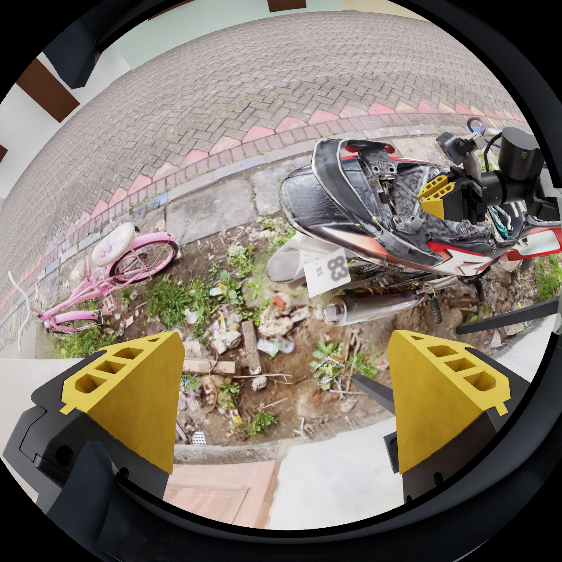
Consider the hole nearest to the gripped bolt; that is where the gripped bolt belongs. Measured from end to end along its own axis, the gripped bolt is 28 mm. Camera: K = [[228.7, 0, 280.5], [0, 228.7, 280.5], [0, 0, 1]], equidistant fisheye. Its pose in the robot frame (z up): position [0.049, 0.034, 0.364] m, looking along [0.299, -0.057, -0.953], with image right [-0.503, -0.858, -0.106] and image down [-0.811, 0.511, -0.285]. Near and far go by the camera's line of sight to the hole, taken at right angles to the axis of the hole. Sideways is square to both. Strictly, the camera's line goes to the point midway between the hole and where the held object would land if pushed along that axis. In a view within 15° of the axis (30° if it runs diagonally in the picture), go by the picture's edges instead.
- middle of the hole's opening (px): (421,216)
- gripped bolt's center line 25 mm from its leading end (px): (424,200)
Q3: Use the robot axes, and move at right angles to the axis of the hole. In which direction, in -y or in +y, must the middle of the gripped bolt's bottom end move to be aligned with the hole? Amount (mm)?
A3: Can't tell exactly from this view: somewhere between 3.0 mm -y and 7.0 mm +y. A closer look or another angle would help.
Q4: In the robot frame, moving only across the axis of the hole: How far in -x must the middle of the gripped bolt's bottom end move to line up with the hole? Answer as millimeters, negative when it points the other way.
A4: 6.4
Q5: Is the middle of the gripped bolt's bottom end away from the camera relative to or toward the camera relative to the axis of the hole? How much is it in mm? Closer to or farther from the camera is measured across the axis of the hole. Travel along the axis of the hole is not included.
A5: Unclear from this view: probably between 0.0 mm and 10.0 mm away. I'd look again from closer, or from another side.
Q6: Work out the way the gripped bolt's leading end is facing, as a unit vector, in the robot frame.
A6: [-0.32, 0.17, -0.93]
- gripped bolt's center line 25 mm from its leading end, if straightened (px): (426,204)
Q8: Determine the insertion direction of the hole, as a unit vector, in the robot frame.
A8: [0.00, 0.00, -1.00]
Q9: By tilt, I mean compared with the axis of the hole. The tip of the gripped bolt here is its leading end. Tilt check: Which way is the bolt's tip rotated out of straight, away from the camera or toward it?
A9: The tip is rotated 14° toward the camera.
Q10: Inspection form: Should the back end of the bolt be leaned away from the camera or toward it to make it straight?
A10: The back end should be leaned 14° toward the camera.
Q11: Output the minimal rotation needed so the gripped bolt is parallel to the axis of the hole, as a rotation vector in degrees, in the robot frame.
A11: [-10, -19, 0]
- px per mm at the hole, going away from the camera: 0.4
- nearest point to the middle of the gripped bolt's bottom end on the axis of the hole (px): (421,216)
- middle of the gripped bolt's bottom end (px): (420,212)
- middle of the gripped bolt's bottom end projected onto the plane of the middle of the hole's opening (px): (419,213)
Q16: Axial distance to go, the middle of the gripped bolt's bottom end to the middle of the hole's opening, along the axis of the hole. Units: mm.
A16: Can't tell exactly at this size: probably 0 to 15 mm. A closer look would help.
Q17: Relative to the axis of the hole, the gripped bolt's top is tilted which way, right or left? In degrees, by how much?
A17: left, 16°
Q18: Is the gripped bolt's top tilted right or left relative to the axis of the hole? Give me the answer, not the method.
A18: left
